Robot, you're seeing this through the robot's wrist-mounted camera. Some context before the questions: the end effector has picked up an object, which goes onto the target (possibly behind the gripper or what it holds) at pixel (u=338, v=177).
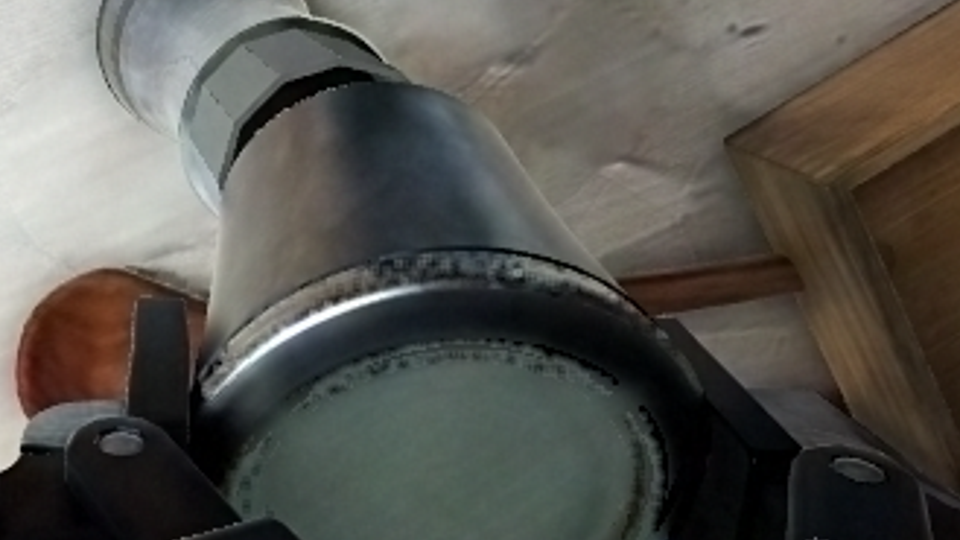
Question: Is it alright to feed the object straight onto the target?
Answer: Not yet. Swing the object's back end 6 degrees to the right and 18 degrees toward the top of the picture, pivoting on its leading end. Then push it straight on.
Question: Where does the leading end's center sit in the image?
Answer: [366, 209]
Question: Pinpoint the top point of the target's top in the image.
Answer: [343, 58]
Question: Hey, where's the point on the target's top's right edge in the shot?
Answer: [455, 174]
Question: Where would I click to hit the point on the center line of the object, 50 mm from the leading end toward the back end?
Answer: [426, 435]
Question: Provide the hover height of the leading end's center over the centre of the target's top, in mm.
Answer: 17 mm
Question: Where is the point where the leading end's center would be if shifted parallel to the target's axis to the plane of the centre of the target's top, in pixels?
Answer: [338, 180]
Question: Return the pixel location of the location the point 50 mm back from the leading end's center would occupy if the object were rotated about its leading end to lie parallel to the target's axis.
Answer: [484, 330]
